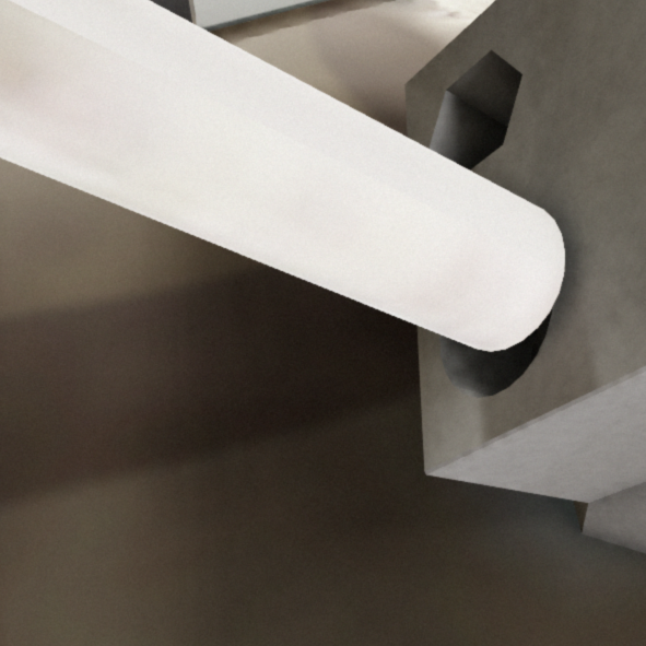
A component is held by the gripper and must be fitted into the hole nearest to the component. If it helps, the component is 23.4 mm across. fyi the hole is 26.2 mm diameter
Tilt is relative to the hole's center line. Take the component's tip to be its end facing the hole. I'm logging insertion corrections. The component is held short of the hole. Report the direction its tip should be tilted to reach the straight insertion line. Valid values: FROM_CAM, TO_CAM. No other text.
TO_CAM

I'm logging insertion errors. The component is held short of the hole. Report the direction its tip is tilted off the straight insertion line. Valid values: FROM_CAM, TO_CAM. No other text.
FROM_CAM

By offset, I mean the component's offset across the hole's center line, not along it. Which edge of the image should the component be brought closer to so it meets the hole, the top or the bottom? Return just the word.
bottom

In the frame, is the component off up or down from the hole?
up

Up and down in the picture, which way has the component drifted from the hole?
Up

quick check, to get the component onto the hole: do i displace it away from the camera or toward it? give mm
away from the camera, 3.6 mm
